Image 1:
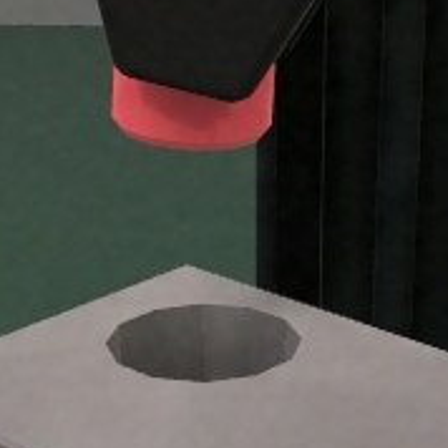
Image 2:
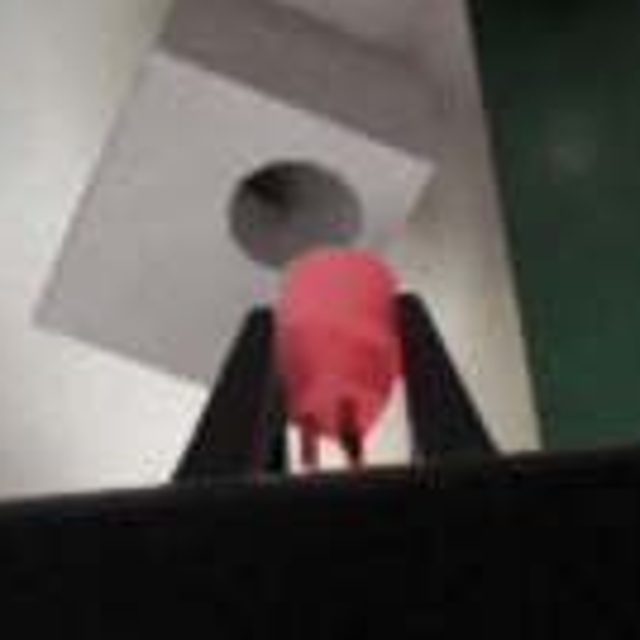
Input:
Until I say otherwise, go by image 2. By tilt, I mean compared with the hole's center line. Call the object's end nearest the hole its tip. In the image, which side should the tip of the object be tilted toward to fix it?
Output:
Right
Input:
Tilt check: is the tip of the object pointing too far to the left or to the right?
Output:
left
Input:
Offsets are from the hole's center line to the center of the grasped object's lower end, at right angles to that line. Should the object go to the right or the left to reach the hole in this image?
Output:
The left
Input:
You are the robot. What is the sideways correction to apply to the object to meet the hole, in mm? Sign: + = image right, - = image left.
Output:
-6.9 mm
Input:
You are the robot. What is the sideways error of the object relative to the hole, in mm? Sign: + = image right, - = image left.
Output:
+6.9 mm
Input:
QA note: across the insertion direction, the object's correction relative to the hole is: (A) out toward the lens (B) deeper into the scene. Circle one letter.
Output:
B
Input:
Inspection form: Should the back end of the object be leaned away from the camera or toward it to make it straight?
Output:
The back end should be leaned 3.8° toward the camera.
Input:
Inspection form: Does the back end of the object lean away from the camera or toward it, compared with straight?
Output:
The back end leans 3.8° away from the camera.
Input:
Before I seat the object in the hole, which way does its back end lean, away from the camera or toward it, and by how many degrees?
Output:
Away from the camera, by 3.8 degrees.
